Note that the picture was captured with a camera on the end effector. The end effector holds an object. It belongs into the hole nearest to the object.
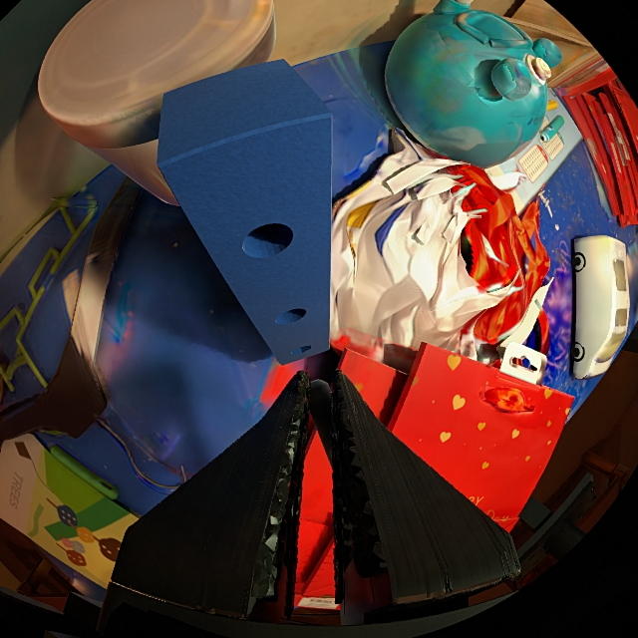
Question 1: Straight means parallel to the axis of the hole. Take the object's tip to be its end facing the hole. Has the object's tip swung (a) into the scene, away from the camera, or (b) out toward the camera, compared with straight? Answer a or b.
b
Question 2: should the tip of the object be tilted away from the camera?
yes
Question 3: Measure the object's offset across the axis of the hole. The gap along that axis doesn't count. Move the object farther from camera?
Yes
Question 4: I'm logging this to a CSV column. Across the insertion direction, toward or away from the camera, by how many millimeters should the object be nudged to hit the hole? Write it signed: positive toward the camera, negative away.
-4.3
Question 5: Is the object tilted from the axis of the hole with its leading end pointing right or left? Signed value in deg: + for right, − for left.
-1
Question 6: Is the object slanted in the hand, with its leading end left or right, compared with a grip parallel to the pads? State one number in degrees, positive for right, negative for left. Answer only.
-22
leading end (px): x=313, y=381
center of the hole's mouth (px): x=290, y=316
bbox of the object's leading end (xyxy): [302, 377, 323, 385]
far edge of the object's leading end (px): x=312, y=380
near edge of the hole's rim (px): x=288, y=310
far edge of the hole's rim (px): x=292, y=322
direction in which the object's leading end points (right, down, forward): [-0.34, -0.94, 0.09]
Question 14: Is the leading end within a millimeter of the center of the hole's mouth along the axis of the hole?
no
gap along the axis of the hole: 28.3 mm
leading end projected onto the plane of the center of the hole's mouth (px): x=289, y=312
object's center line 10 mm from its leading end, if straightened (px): x=322, y=407
